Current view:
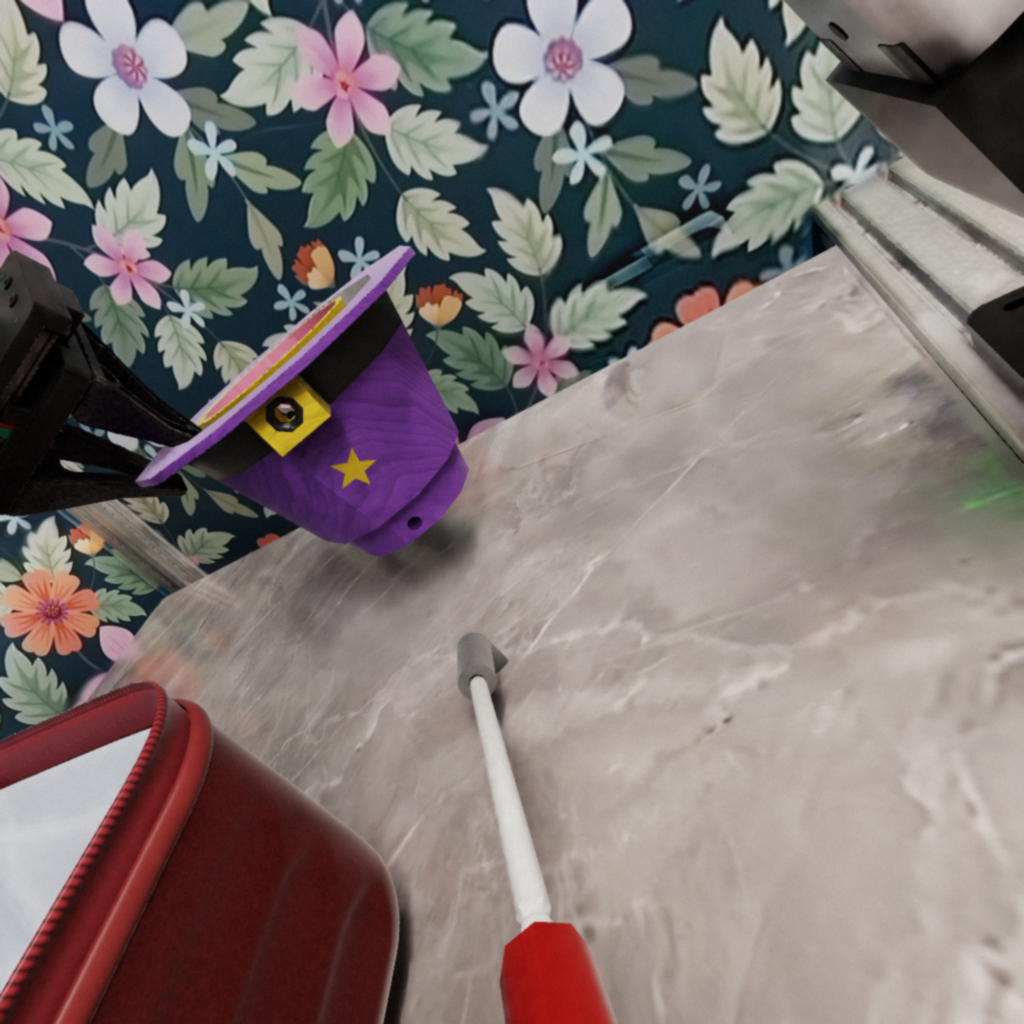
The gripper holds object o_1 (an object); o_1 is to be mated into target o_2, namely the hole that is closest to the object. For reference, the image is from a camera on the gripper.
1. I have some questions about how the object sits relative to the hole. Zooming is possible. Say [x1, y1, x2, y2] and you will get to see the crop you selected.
[430, 630, 530, 730]
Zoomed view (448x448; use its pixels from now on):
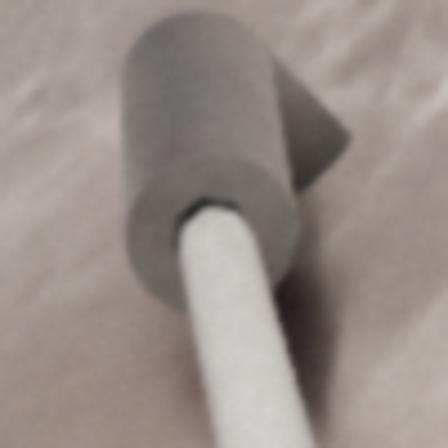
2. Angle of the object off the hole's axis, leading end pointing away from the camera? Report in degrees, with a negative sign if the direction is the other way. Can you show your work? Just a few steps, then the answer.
Leading end at [209, 217]
30 mm back along its center line: [237, 334]
If it were straight, that would be at [224, 379]
The difference has a component of 41.9 px nearer to the camera
At about 12.28 px/mm, that's 41.9 / 12.28 = 3.4 mm
Its rear end leans asin(3.4 / 30) = 7° that way, so its leading end points further from the camera
Answer: 7
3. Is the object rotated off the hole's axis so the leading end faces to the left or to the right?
left
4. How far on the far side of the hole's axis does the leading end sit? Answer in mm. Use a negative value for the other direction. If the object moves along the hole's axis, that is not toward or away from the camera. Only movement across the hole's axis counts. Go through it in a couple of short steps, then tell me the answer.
Leading end at [209, 217], hole at [211, 236]
Gap along the axis ≈ 2.0 mm
Pushed straight in, it lands at [208, 207]
Its miss has a component of 28.5 px nearer to the camera
Scale that way ≈ 10.83 px/mm
Offset = 28.5 / 10.83 = 2.6 mm
Answer: -2.6
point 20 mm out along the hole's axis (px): [221, 340]
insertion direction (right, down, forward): [-0.09, -0.16, 0.98]
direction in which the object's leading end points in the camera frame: [-0.13, -0.04, 0.99]
